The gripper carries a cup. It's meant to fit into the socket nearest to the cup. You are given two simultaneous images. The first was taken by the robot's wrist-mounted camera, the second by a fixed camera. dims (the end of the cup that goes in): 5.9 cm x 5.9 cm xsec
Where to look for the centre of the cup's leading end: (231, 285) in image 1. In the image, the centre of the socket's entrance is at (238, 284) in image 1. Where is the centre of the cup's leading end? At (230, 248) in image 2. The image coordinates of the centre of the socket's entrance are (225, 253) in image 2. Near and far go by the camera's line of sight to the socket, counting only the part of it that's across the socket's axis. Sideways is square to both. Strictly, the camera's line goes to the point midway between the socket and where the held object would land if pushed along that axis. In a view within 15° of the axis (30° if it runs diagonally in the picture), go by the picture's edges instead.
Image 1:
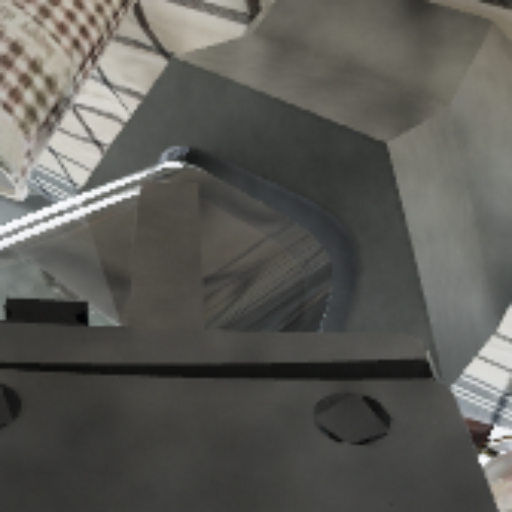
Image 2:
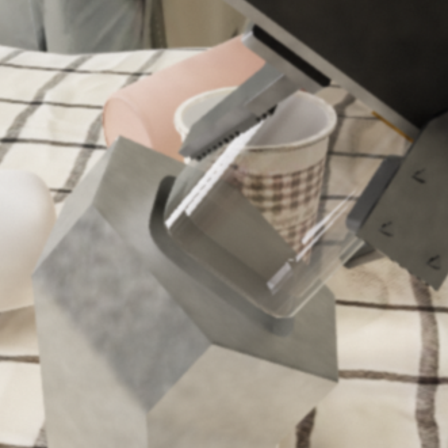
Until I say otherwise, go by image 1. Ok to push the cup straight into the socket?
No. Turn the cup 3.2° counterclockwise, as seen from its tail end. Then slide it straight in.
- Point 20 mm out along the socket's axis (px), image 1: (189, 315)
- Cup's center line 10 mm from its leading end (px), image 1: (206, 301)
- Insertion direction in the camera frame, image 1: [0.61, -0.30, 0.74]
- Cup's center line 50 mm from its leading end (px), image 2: (319, 146)
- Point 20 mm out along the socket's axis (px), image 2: (261, 214)
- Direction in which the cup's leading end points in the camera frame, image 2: [-0.63, 0.72, 0.29]
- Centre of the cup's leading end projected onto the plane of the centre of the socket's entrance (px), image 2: (226, 252)
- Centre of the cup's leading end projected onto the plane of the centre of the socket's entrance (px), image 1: (236, 282)
